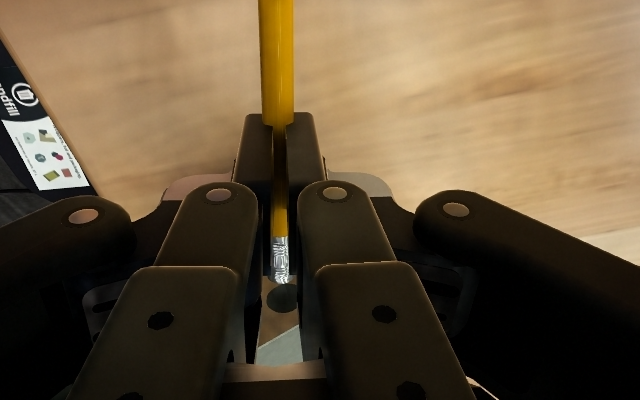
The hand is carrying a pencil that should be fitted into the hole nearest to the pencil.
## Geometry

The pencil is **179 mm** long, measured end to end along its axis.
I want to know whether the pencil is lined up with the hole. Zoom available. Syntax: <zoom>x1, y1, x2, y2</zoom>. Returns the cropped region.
<zoom>210, 190, 370, 350</zoom>
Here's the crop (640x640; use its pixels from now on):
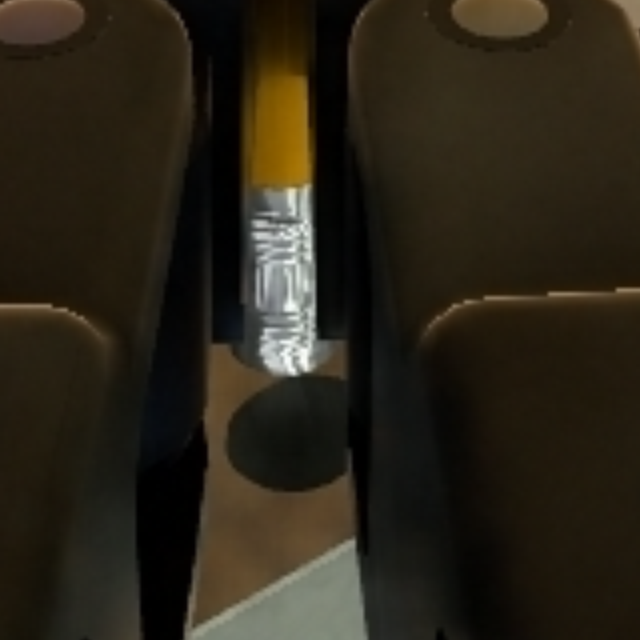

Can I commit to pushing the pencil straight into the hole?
Not yet. Tilt the pencil's rear end 11° left and 6° toward the camera, pivoting on its leading end. Move the pencil 3.8 mm toward the camera. Then guide it straight in.
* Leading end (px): [283, 344]
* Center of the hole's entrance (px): [300, 430]
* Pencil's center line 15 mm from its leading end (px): [279, 164]
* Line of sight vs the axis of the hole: 41°
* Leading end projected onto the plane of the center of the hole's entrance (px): [295, 390]
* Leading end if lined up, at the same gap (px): [288, 385]
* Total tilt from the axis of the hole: 13°
